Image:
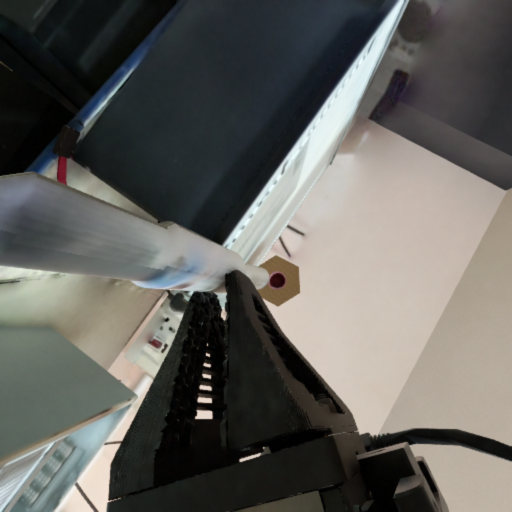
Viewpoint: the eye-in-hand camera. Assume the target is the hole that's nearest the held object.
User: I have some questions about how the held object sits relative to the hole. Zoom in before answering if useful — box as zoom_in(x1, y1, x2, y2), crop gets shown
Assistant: zoom_in(190, 230, 290, 330)
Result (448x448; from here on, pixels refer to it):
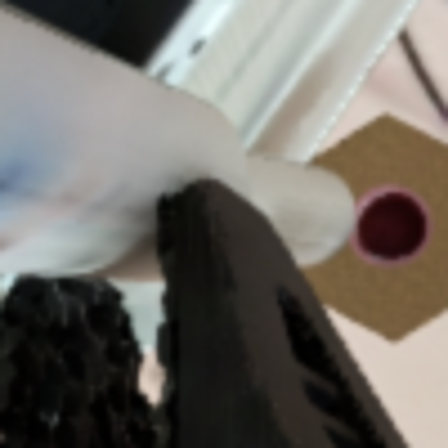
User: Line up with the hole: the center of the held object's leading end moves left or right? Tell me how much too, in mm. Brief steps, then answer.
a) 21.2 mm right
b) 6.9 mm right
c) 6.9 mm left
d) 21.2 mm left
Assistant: Leading end at x=305, y=216, hole at x=389, y=227
Gap along the axis ≈ 139.3 mm
Pushed straight in, it lands at x=363, y=219
Its miss has a component of 25.7 px left
Scale that way ≈ 3.7 px/mm
Offset = 25.7 / 3.7 = 6.9 mm
Final answer: b
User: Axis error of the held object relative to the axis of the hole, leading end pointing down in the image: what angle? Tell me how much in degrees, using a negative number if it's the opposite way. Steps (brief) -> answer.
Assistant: Leading end at x=305, y=216
50 mm back along its center line: x=160, y=178
If it were straight, that would be at x=257, y=213
The difference has a component of 35.2 px up in the image
At about 8.41 px/mm, that's 35.2 / 8.41 = 4.2 mm
Its rear end leans asin(4.2 / 50) = 5° that way, so its leading end points down in the image
Final answer: 5
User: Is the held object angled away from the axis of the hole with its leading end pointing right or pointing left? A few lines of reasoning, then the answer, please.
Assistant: Leading end at x=305, y=216
50 mm back along its center line: x=160, y=178
If it were straight, that would be at x=257, y=213
The difference has a component of 100.3 px left
At about 8.26 px/mm, that's 100.3 / 8.26 = 12.1 mm
Its rear end leans asin(12.1 / 50) = 14° that way, so its leading end points right
Final answer: Right
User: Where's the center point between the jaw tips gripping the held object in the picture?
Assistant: x=140, y=231
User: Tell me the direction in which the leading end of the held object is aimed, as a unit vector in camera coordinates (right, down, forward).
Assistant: [0.36, 0.17, 0.92]
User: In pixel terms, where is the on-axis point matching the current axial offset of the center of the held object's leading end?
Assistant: x=349, y=228
